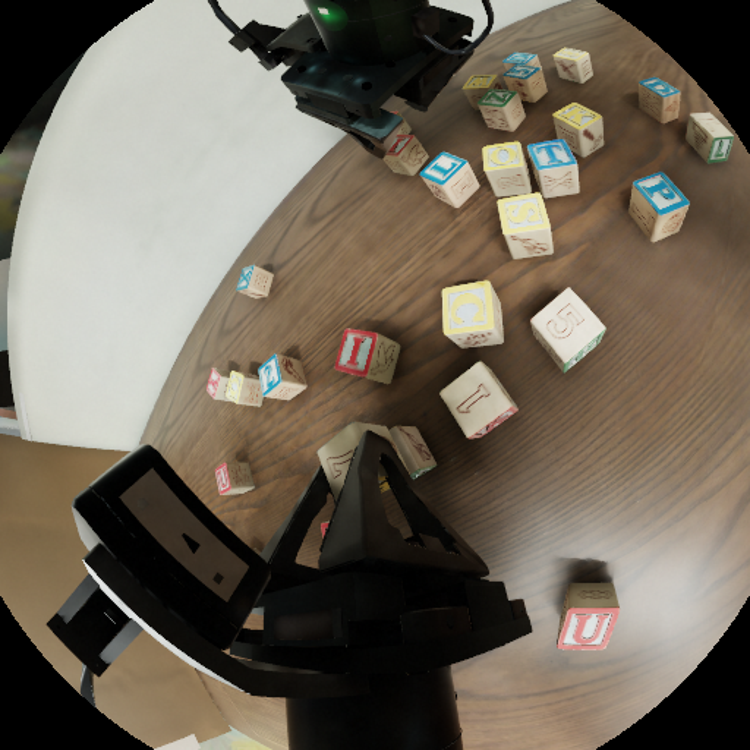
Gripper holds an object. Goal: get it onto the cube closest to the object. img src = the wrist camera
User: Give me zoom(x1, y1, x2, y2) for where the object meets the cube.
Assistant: zoom(310, 390, 460, 540)
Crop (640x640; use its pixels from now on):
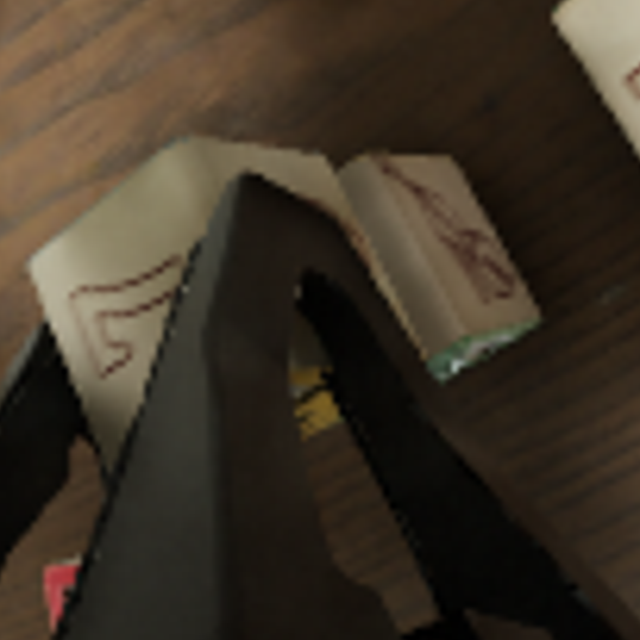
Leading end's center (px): (298, 312)
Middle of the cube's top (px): (330, 296)
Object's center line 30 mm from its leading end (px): (140, 314)
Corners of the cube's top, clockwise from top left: (213, 253), (358, 152), (461, 342), (302, 434)
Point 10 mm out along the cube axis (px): (290, 301)
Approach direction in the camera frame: [0.56, 0.17, 0.81]
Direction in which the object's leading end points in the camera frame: [0.60, 0.22, 0.77]
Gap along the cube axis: 11.6 mm
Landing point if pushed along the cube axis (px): (344, 306)
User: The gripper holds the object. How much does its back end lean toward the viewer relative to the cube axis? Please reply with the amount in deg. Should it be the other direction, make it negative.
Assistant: -3
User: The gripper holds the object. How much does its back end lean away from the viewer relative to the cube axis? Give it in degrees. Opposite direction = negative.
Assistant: 3
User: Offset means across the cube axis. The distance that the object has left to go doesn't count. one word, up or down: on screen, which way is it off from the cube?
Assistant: down
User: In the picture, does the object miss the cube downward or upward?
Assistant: It misses downward in the picture.
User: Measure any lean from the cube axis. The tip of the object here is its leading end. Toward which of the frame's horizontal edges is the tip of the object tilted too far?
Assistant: Toward the bottom edge
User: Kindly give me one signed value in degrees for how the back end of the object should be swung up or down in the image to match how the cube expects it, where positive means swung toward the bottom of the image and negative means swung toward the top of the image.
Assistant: +4°
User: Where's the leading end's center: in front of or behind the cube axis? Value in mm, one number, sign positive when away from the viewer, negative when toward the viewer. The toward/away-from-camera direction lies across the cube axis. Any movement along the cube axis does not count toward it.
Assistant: -2.0
